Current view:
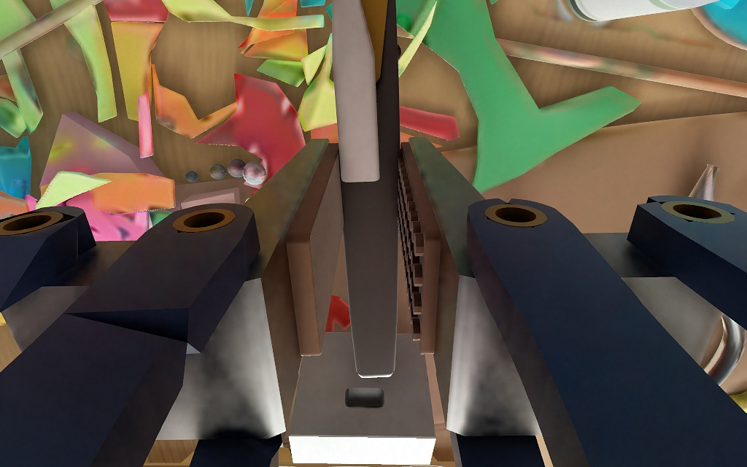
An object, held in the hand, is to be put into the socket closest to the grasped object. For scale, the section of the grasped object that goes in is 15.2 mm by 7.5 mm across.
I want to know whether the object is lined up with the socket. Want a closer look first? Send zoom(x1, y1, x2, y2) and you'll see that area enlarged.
zoom(270, 227, 510, 467)
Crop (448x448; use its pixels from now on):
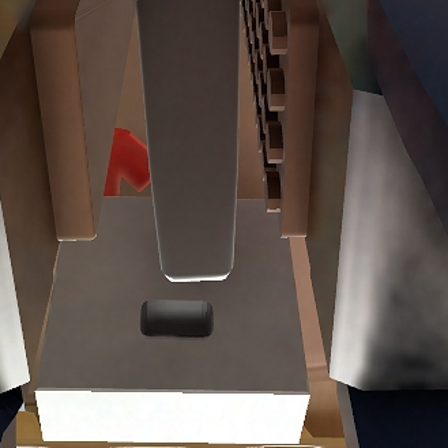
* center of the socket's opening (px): (176, 318)
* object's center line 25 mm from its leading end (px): (194, 198)
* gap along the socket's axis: 25 mm
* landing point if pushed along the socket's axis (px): (193, 333)
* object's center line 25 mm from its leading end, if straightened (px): (202, 186)
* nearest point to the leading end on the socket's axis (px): (179, 251)
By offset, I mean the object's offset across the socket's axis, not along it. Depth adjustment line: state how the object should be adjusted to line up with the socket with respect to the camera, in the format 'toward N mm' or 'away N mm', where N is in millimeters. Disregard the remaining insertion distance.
away 4 mm
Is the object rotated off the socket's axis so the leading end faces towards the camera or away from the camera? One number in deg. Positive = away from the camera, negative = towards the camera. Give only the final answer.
6
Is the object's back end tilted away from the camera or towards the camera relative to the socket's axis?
towards
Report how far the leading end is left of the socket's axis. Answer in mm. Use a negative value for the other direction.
-4
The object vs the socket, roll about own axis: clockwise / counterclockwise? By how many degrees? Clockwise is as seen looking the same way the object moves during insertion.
1 degree counterclockwise
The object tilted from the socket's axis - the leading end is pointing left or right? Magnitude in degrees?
3 degrees right
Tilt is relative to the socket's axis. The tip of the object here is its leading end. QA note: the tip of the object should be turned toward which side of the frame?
Left
